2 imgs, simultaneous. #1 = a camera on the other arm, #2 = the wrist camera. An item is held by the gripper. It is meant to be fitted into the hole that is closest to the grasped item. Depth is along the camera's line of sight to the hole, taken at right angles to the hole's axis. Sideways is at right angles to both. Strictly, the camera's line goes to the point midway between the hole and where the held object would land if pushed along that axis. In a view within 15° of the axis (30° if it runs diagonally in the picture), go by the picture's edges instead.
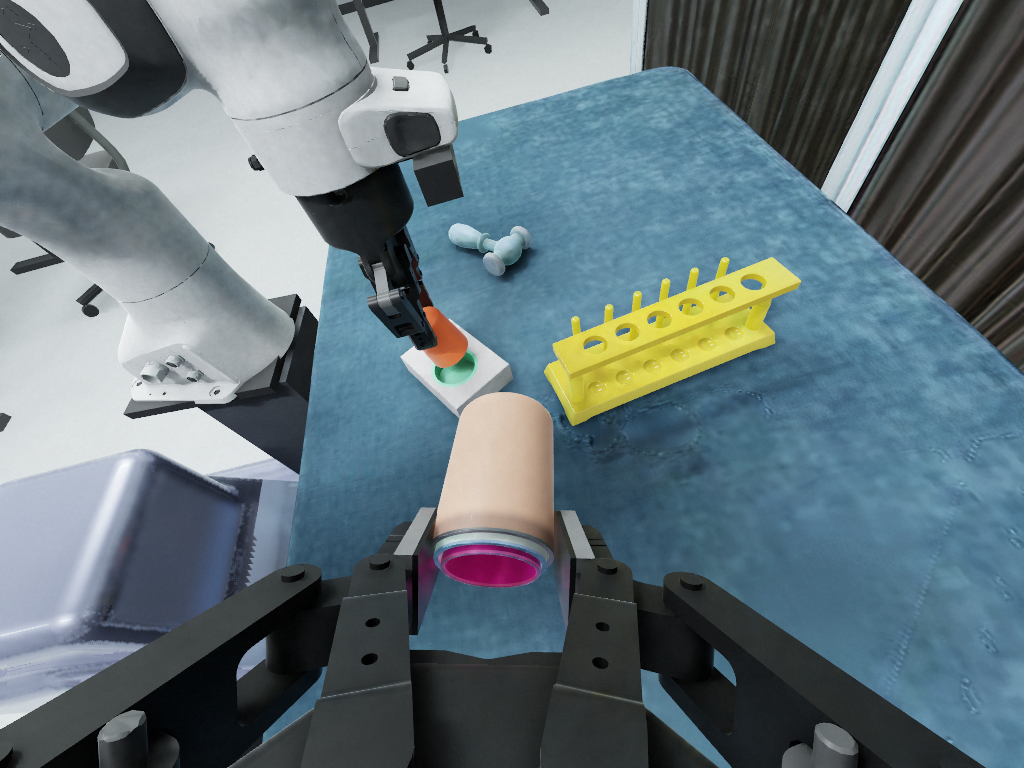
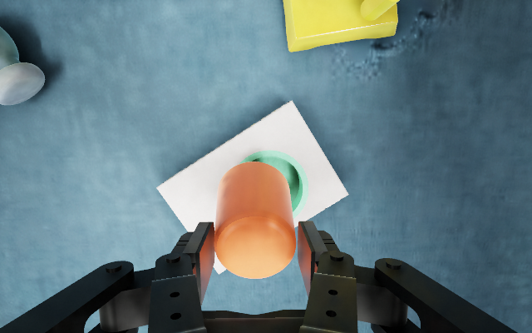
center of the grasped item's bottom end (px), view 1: (450, 350)
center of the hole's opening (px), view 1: (454, 367)
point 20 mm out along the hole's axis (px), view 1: (449, 356)
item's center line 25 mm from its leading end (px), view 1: (437, 337)
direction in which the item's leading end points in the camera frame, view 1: [0.41, 0.48, 0.77]
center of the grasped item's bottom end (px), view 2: (253, 194)
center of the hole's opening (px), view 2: (269, 189)
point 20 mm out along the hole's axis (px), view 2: (270, 197)
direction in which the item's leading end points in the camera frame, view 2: [-0.03, -0.41, 0.91]
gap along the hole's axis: 17.1 mm
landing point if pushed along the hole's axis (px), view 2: (253, 188)
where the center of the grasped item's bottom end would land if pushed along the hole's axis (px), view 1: (454, 359)

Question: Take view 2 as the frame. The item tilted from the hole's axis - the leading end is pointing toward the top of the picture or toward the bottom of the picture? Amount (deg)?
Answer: up, 15°

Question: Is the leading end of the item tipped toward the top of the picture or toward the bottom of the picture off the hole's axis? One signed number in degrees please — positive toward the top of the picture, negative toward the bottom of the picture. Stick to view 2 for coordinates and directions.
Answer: 15

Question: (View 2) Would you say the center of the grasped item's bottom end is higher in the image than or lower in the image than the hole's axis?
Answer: higher

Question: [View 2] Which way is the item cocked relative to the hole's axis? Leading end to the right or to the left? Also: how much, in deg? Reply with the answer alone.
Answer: 0°

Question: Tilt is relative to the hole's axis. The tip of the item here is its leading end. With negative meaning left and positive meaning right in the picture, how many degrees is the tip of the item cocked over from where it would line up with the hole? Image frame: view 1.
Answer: 14°

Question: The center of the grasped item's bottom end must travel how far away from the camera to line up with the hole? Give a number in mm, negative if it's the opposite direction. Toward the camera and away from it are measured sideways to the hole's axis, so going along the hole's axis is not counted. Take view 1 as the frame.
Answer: -10.1

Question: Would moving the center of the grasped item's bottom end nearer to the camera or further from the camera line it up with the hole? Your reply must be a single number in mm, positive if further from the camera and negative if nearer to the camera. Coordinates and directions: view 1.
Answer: -10.1
